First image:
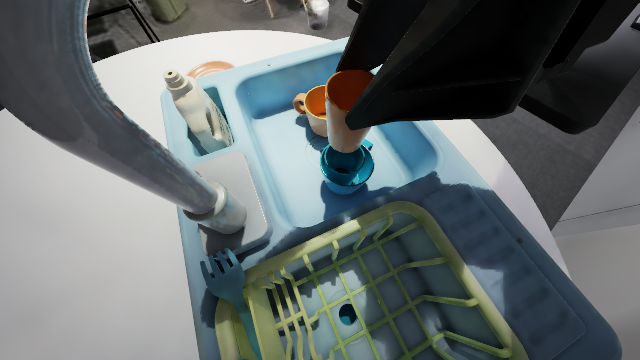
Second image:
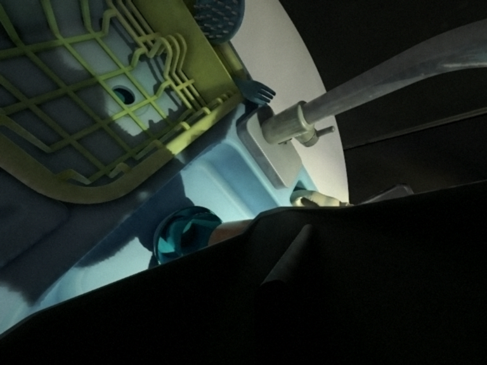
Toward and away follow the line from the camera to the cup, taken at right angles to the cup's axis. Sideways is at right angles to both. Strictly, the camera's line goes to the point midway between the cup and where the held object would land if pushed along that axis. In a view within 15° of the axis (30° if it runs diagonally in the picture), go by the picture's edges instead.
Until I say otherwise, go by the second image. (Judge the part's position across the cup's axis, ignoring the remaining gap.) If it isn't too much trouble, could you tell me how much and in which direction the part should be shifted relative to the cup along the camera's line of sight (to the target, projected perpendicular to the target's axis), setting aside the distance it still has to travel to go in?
4 mm toward the camera
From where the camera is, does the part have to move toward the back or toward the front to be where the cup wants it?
front
